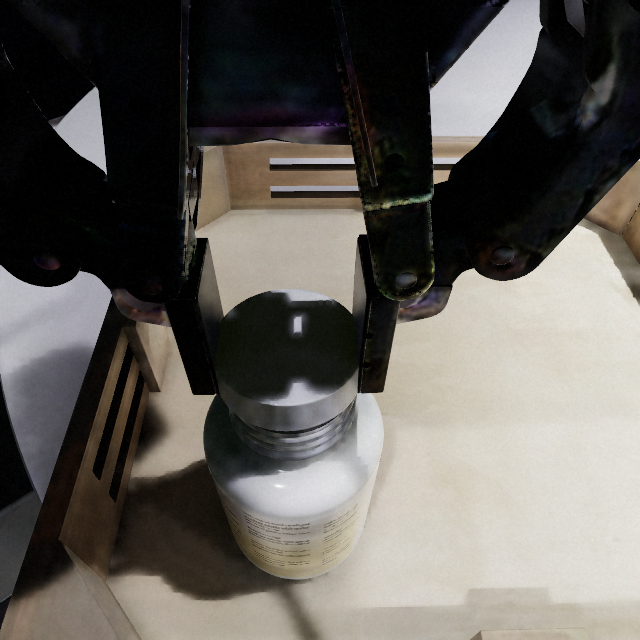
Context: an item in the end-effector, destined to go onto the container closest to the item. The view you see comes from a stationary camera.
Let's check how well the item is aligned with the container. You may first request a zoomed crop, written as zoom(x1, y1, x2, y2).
zoom(130, 260, 380, 510)
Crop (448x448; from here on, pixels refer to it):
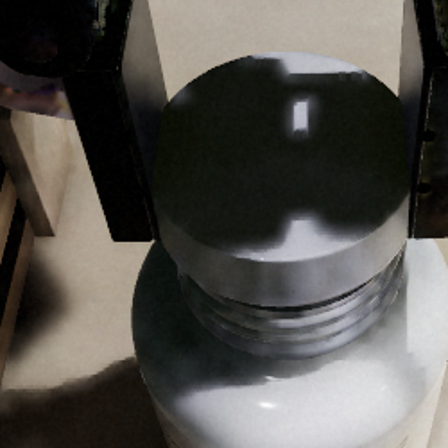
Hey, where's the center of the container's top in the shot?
(290, 212)
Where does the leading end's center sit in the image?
(285, 192)
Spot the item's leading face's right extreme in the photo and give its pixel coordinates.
(415, 184)
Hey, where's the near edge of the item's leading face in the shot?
(291, 307)
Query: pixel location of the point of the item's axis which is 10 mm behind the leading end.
(283, 150)
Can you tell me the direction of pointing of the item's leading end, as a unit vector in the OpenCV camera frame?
[-0.01, 0.67, 0.74]
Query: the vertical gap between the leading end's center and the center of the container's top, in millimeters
2.3 mm
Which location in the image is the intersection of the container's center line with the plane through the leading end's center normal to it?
(290, 204)
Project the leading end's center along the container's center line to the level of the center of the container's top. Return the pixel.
(286, 201)
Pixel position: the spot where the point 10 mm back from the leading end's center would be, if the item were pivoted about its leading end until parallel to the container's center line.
(283, 151)
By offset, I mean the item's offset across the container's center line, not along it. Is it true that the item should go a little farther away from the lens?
No
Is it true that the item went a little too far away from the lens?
Yes
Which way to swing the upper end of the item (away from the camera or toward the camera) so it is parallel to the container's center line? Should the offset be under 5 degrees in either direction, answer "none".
none
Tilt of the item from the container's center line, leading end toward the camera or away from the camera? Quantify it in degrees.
toward, 1.2 degrees
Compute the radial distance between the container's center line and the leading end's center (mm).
2.3 mm
